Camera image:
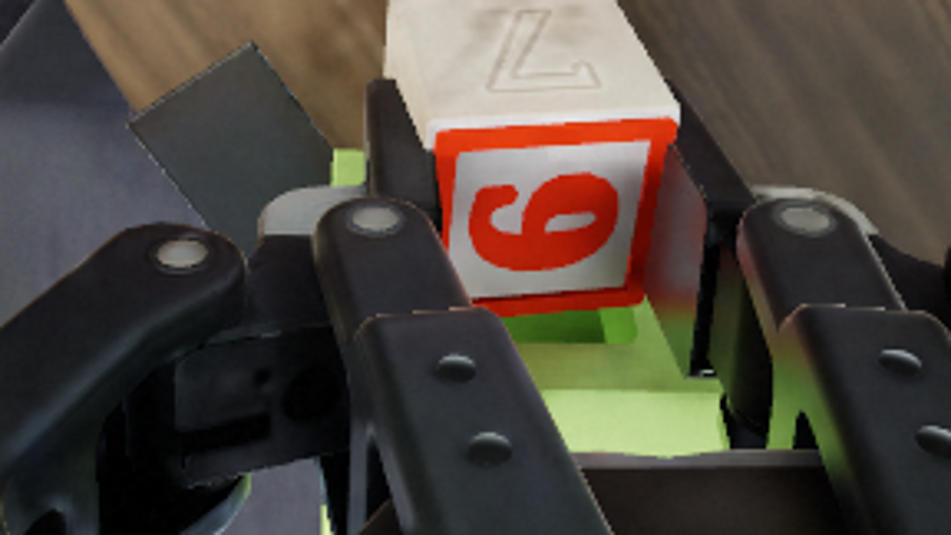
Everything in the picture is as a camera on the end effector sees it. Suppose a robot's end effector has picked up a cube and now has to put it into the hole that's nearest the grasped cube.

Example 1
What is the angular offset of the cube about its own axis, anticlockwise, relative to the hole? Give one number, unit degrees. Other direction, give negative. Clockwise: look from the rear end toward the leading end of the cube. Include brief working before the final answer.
Across its leading end, its midline runs from [393, 246] to [612, 230]
Matched to the hole, that would run from [391, 235] to [616, 241]
So it's rolled about 8° anticlockwise
So: +8
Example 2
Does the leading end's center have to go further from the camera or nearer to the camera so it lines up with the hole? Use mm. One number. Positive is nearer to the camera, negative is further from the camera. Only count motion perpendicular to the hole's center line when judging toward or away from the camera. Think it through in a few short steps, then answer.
Leading end at [504, 238], hole at [502, 254]
Gap along the axis ≈ 2.3 mm
Pushed straight in, it lands at [502, 251]
Its miss has a component of 3.3 px further from the camera
Scale that way ≈ 5.05 px/mm
Offset = 3.3 / 5.05 = 0.7 mm
So: +0.7
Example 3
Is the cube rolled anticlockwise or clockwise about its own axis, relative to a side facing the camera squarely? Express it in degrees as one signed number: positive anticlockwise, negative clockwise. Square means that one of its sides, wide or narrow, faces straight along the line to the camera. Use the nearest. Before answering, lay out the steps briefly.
Across its leading end, its midline runs from [393, 246] to [612, 230]
Square to the camera, that would run from [392, 222] to [617, 254]
So it's rolled about 18° anticlockwise
So: +18
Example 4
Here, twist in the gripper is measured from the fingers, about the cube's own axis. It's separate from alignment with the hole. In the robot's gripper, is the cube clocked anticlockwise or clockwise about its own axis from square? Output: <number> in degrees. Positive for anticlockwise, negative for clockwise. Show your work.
Across its leading end, its midline runs from [393, 246] to [612, 230]
Square in the fingers, that would run from [391, 237] to [615, 238]
So it's rolled about 6° anticlockwise
So: +6
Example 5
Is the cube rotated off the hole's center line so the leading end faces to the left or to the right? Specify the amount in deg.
left, 1°
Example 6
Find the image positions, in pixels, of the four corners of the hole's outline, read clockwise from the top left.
[384, 178], [600, 182], [641, 344], [387, 340]
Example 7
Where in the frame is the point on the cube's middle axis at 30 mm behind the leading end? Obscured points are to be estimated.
[524, 50]
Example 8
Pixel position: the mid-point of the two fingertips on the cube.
[515, 137]
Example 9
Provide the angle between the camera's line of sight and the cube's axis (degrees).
49°
